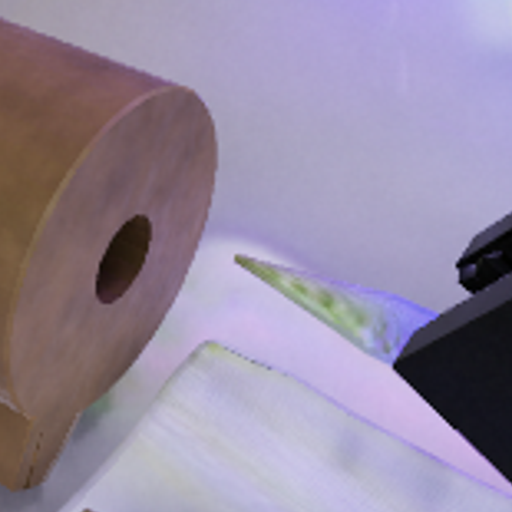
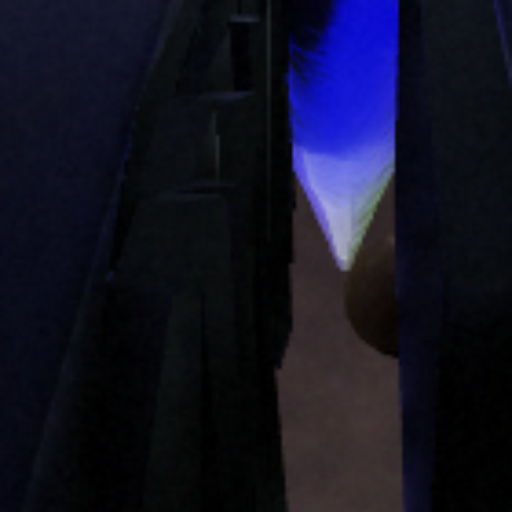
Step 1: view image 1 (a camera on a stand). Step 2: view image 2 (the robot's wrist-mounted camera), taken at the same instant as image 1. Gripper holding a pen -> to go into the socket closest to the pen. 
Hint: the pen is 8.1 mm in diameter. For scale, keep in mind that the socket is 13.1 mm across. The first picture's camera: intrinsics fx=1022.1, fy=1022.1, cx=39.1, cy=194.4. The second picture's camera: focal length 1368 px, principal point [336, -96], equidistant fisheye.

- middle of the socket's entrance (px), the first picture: [124, 259]
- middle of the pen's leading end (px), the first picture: [235, 257]
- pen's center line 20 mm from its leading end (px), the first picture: [379, 324]
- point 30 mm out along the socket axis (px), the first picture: [328, 359]
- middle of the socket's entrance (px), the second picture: [413, 296]
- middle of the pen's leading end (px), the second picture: [344, 264]
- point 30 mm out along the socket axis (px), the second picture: [434, 141]
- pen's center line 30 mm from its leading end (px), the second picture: [343, 70]
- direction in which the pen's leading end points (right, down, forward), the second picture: [0.01, 0.65, 0.76]
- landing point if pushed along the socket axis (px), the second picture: [343, 321]
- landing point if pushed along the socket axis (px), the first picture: [151, 219]
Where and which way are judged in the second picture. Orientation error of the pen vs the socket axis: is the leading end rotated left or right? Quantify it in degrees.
right, 1 degree
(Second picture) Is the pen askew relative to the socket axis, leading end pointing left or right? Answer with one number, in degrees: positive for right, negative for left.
1
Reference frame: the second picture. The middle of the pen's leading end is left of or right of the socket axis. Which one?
left
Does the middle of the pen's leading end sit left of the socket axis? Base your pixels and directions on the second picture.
yes
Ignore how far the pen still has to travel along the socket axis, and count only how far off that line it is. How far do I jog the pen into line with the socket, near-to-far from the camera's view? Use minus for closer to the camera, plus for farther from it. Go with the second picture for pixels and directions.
+3 mm
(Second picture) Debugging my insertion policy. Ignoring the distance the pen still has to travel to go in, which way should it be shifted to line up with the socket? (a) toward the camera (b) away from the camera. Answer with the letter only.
b
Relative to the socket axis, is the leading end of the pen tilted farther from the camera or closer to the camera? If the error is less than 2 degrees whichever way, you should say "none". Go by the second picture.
none
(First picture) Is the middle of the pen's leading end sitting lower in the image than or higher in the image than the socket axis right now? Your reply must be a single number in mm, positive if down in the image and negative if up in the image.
-7
